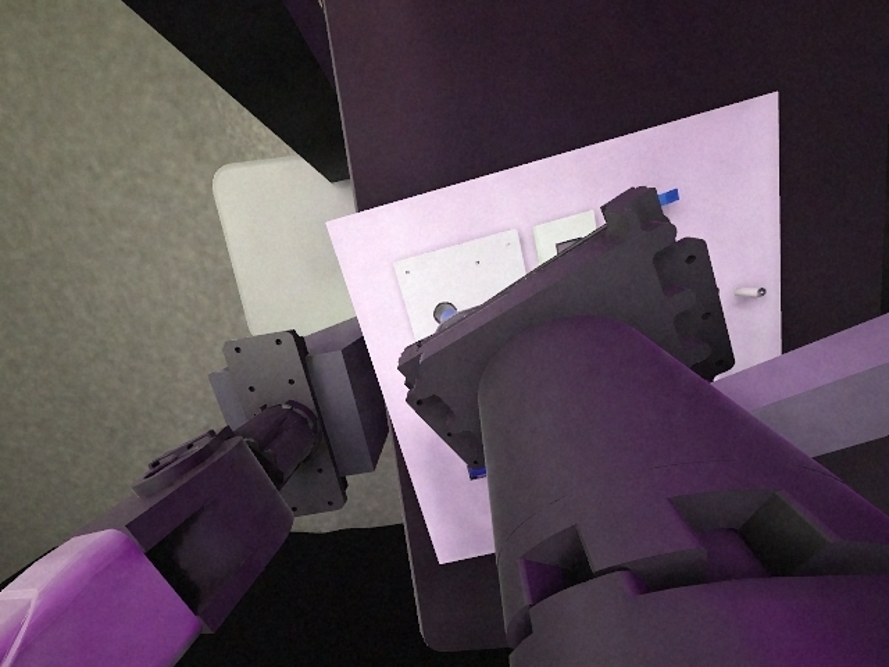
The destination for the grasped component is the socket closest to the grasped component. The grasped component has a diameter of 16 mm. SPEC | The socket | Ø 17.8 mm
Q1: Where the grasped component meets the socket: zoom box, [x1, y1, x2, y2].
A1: [360, 260, 500, 400]
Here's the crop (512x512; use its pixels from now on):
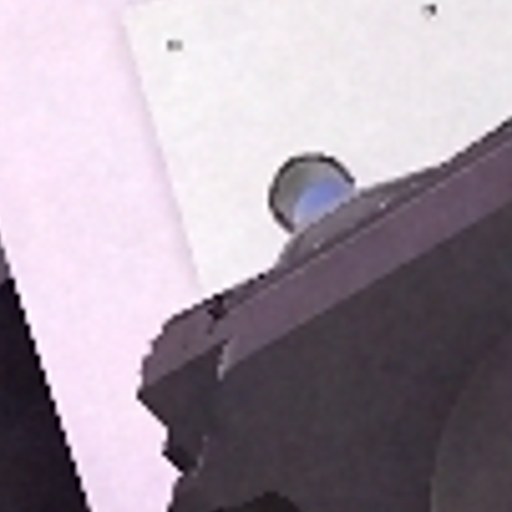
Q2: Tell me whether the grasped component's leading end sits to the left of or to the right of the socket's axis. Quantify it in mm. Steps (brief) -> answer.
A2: Leading end at (330, 212), socket at (312, 197)
Gap along the axis ≈ 24.5 mm
Pushed straight in, it lands at (328, 199)
Its miss has a component of 16.0 px to the right
Scale that way ≈ 4.05 px/mm
Offset = 16.0 / 4.05 = 4.0 mm
So: right, 4.0 mm
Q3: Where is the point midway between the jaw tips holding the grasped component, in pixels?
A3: (347, 243)
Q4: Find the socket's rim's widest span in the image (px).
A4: 73 px
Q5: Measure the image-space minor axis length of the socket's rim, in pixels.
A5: 72 px
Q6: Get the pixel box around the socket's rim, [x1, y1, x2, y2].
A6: [276, 161, 348, 233]
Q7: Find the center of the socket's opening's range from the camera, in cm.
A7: 23.4 cm
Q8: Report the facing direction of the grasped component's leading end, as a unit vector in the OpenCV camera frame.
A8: [-0.13, -0.36, 0.93]
